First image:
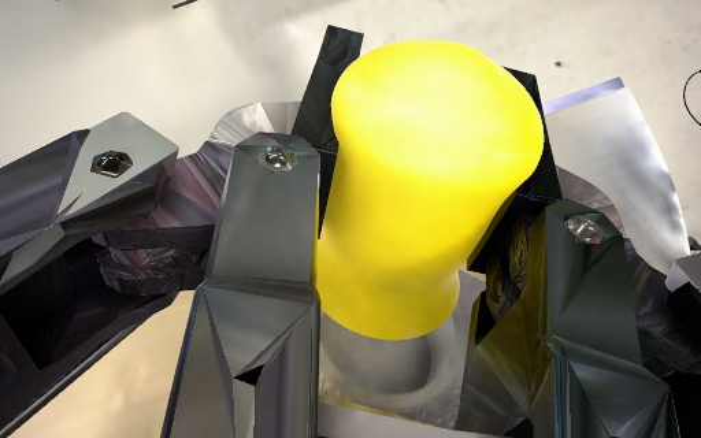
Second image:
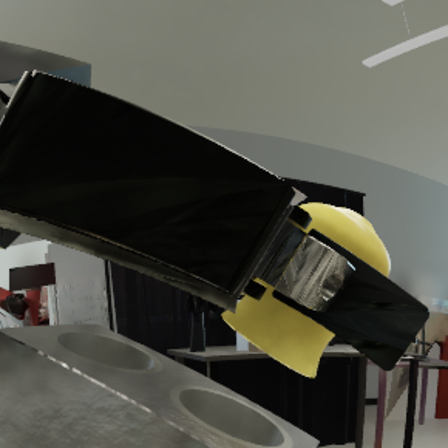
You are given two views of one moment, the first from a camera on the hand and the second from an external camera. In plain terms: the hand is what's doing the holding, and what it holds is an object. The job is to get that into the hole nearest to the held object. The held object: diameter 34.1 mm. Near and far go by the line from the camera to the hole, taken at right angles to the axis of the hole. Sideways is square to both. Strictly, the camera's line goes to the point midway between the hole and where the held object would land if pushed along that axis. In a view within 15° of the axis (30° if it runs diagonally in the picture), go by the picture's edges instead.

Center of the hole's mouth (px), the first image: (387, 322)
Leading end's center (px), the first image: (381, 268)
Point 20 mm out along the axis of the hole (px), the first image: (405, 287)
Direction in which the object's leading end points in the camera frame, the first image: [-0.18, 0.67, 0.72]
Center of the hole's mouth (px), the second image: (232, 415)
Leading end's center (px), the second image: (268, 345)
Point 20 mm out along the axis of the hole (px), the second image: (259, 358)
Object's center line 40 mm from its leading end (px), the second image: (342, 240)
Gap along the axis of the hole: 24 mm
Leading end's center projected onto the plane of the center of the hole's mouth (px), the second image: (237, 411)
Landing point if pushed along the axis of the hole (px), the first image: (363, 312)
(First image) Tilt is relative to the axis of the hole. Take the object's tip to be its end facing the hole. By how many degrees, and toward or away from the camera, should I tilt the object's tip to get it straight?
9.1 degrees, away from the camera.
